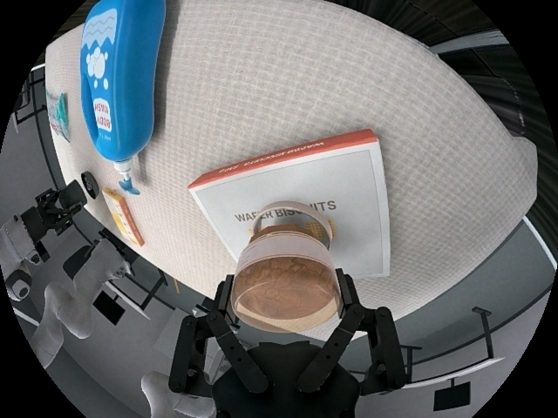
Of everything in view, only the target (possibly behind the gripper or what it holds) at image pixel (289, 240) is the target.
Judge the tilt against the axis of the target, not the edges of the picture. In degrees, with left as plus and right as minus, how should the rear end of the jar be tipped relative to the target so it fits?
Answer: +13°
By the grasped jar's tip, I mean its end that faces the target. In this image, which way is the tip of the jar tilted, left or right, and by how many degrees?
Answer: Left, 13 degrees
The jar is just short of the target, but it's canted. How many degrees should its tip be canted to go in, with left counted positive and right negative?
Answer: -13°
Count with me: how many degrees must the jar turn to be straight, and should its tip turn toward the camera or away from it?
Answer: 11 degrees, toward the camera.
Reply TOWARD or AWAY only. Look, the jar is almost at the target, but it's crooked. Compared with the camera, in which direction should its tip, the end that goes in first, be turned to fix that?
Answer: TOWARD
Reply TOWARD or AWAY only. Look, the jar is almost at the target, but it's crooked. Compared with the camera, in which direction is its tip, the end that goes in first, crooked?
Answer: AWAY
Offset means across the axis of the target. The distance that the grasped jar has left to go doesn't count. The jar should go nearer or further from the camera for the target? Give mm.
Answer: Nearer, 4 mm.
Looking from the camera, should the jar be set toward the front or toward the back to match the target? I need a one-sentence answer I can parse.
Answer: It should be set toward the front.
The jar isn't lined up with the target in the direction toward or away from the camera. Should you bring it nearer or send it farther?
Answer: Nearer
